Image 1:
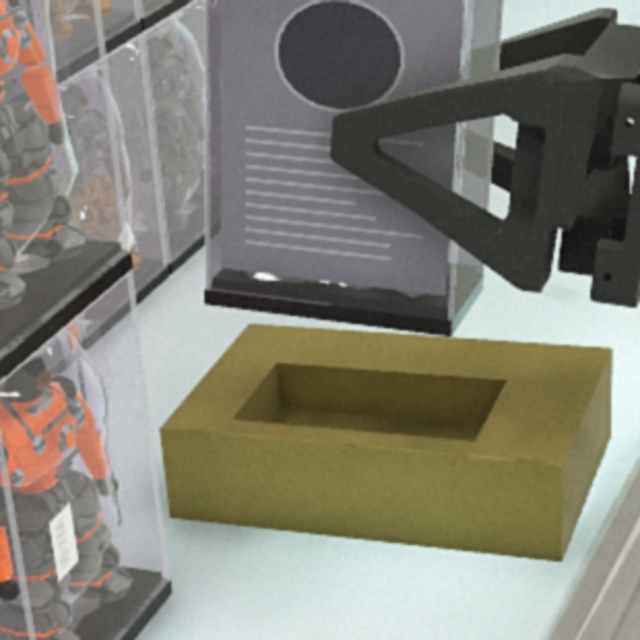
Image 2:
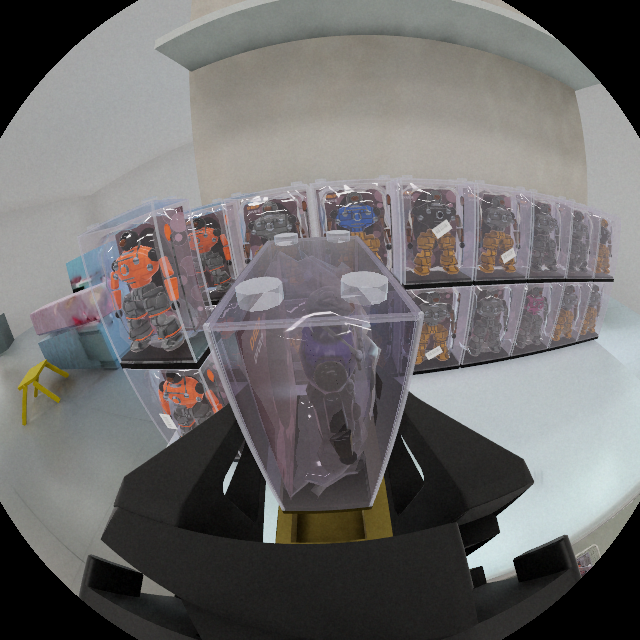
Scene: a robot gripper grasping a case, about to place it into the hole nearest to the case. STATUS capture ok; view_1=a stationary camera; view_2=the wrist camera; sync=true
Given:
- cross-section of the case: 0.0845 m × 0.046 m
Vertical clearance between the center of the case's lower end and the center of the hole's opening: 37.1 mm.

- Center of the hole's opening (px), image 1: [370, 399]
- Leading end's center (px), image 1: [345, 296]
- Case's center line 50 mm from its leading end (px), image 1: [350, 152]
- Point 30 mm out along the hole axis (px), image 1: [365, 320]
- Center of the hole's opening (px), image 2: [326, 486]
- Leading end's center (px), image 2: [324, 449]
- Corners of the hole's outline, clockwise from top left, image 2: [296, 442], [354, 438], [367, 538], [290, 542]
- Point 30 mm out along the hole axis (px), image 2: [322, 465]
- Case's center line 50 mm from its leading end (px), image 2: [320, 395]
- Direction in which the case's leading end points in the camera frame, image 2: [0.05, 0.87, 0.49]
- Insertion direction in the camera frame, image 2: [0.11, 0.90, 0.43]
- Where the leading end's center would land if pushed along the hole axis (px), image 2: [329, 477]
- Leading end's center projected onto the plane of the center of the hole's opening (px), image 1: [351, 395]
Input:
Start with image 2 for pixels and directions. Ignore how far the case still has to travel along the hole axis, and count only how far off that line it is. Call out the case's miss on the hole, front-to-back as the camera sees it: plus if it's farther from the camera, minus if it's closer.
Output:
+7.3 mm
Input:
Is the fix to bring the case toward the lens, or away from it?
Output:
Toward the lens, 7.3 mm.
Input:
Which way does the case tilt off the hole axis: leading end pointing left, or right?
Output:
Left
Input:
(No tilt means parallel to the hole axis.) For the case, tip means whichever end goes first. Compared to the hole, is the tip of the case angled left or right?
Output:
Left.
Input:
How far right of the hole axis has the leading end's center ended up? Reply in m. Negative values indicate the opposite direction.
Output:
+0.0031
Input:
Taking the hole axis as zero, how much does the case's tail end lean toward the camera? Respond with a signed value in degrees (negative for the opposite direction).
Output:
+5
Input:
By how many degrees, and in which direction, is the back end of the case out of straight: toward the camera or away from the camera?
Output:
5°, toward the camera
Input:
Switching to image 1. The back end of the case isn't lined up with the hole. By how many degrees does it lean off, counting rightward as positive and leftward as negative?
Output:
+5°
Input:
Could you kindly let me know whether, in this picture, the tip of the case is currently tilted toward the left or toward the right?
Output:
The tip is tilted toward the left.
